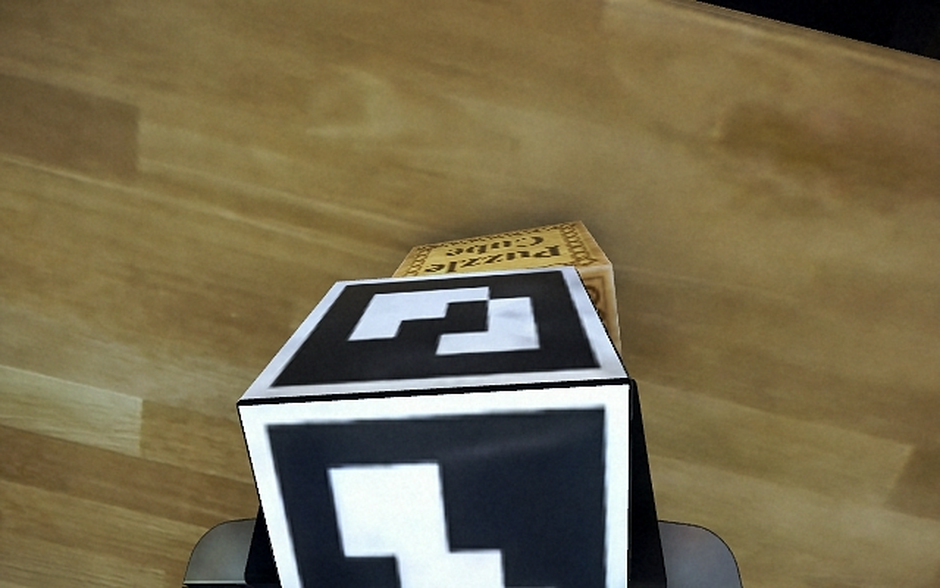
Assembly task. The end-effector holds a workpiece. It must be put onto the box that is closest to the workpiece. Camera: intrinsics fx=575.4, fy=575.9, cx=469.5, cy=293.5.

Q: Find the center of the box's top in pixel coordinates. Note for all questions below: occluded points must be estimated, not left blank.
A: (508, 391)

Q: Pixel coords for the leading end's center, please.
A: (464, 381)

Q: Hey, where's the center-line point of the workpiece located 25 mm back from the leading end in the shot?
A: (458, 439)

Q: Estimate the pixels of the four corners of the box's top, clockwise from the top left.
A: (372, 299), (613, 263), (636, 478), (419, 501)

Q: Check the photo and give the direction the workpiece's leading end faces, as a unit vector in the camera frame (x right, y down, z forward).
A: [0.03, -0.33, 0.94]

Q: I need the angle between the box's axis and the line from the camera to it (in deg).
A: 26.7

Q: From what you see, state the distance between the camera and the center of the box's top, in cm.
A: 14.7 cm

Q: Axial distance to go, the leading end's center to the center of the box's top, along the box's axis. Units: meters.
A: 0.004 m

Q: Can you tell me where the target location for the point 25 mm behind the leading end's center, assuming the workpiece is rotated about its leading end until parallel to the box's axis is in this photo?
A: (454, 436)

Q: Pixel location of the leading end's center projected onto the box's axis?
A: (508, 399)

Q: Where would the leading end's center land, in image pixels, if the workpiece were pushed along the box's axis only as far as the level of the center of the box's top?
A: (465, 374)

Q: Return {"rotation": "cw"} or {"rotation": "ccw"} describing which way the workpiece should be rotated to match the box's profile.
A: {"rotation": "ccw"}

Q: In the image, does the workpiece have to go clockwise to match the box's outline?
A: No.

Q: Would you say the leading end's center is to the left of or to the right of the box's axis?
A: Left

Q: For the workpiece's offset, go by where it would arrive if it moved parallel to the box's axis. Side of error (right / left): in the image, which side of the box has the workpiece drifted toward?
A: Left

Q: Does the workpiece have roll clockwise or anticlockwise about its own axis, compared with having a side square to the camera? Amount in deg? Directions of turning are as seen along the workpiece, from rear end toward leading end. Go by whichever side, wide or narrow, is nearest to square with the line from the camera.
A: 9.6° anticlockwise

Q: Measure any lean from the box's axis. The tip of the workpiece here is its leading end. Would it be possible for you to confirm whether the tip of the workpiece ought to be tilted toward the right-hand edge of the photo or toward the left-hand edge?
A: It ought to be tilted toward the right-hand edge.

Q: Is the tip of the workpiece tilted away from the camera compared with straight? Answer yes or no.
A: no

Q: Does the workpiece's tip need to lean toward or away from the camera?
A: It needs to lean away from the camera.

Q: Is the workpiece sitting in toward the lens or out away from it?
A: in

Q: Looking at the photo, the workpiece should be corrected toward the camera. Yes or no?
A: No
